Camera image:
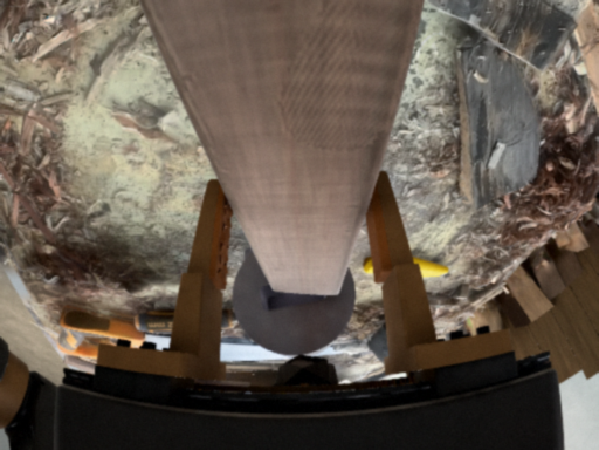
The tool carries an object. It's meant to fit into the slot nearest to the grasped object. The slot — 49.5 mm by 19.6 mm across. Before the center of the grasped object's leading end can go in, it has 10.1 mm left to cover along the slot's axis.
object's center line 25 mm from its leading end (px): (305, 274)
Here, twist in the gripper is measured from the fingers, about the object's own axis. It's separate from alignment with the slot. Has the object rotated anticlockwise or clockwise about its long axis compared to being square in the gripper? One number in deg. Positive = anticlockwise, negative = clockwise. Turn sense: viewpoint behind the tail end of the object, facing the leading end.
-6
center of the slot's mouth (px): (293, 292)
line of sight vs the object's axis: 14 degrees
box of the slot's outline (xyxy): [259, 273, 328, 311]
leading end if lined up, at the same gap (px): (292, 289)
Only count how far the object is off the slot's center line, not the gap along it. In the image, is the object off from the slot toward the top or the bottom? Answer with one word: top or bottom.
top
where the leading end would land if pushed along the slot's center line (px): (307, 287)
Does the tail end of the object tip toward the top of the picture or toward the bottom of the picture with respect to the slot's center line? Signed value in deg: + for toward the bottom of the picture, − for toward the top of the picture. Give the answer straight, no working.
1
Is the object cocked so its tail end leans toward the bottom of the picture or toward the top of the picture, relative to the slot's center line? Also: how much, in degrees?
1 degree down
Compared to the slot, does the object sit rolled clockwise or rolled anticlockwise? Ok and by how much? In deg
16 degrees clockwise
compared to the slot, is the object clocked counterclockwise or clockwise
clockwise
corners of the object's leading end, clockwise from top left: (281, 272), (334, 276), (333, 295), (279, 292)
